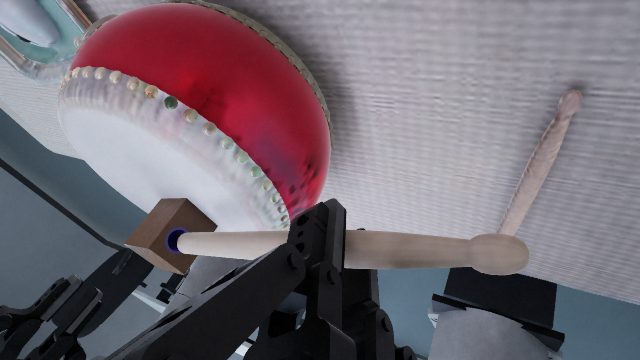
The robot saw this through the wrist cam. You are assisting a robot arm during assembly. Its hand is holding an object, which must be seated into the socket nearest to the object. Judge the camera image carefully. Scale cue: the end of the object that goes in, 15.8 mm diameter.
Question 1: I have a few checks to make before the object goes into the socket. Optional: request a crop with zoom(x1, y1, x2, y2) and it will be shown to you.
zoom(150, 200, 250, 300)
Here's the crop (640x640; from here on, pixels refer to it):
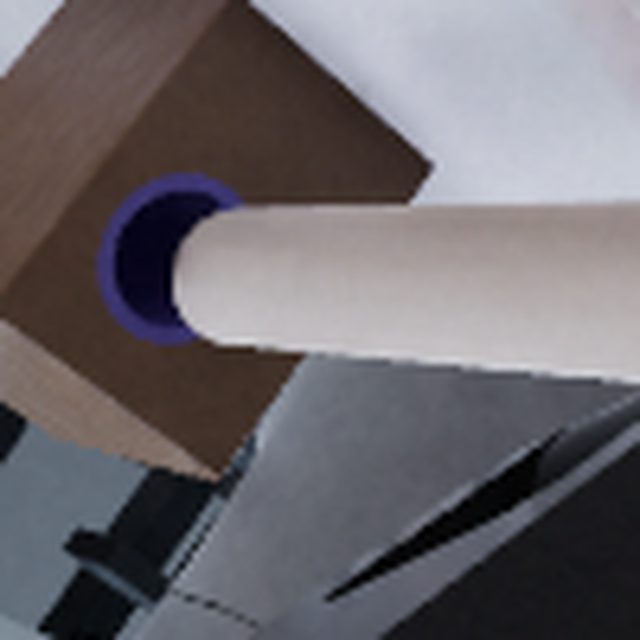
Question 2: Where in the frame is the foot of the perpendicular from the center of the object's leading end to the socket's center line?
[254, 268]
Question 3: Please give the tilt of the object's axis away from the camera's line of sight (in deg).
21
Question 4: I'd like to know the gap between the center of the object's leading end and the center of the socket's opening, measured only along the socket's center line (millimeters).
18.1
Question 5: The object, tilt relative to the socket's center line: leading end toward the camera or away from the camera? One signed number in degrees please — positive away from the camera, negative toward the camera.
8
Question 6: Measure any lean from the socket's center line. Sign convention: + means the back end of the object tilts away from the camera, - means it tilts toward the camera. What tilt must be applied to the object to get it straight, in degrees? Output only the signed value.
+8
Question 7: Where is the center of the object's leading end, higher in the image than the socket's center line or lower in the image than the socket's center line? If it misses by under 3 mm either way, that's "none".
none
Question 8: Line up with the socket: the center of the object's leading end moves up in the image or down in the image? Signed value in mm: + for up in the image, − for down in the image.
1.2
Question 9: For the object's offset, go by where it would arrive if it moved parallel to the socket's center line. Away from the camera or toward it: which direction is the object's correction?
Away from the camera.
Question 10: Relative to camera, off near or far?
Near
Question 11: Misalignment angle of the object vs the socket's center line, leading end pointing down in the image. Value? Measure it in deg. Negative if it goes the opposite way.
2
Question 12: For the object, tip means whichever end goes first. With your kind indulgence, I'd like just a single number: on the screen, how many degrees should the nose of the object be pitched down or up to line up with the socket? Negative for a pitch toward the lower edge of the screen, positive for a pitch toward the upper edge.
+2°
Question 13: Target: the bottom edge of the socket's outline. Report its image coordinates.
[165, 327]
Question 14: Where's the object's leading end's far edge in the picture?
[294, 283]
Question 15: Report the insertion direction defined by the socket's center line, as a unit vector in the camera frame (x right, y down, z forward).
[-0.74, 0.04, 0.67]
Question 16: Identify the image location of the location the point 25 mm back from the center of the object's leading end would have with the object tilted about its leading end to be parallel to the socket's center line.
[345, 291]
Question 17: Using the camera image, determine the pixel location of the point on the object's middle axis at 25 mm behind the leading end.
[318, 279]
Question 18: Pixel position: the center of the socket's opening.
[180, 258]
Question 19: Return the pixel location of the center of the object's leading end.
[233, 275]
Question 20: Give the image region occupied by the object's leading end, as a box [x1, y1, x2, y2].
[168, 211, 295, 340]
